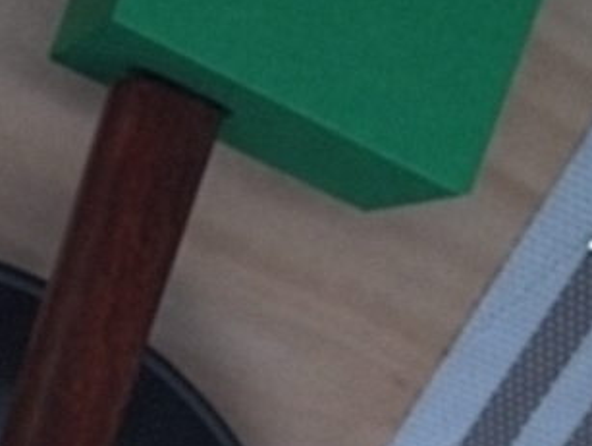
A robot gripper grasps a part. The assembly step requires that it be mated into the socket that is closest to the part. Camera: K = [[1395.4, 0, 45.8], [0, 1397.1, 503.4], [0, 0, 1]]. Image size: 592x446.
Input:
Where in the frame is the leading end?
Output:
(165, 96)

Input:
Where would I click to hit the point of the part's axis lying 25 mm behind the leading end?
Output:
(114, 254)

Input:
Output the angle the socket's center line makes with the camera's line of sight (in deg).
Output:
73.0

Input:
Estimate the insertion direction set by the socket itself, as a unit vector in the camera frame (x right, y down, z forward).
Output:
[0.35, -0.94, 0.00]

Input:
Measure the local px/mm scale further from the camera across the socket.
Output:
2.1

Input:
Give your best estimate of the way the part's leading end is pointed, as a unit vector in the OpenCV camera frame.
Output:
[0.30, -0.95, 0.09]

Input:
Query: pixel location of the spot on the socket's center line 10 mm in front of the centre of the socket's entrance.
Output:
(150, 156)

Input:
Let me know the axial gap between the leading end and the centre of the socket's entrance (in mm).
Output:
1.3

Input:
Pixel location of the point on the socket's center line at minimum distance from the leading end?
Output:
(170, 102)

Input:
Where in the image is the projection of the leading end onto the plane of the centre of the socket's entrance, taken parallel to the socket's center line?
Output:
(168, 88)

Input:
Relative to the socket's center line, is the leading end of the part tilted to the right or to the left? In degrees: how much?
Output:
2.5 degrees left

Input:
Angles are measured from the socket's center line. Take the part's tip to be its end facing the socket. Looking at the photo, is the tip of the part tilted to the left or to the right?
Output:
To the left.

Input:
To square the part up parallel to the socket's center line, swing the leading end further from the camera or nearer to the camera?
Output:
nearer

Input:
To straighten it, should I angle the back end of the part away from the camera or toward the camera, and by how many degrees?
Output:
Away from the camera, 5.1 degrees

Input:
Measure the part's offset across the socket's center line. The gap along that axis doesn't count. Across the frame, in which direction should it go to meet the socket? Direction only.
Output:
right

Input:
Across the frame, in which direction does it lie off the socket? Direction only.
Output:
left

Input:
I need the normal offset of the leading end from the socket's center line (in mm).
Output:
2.0
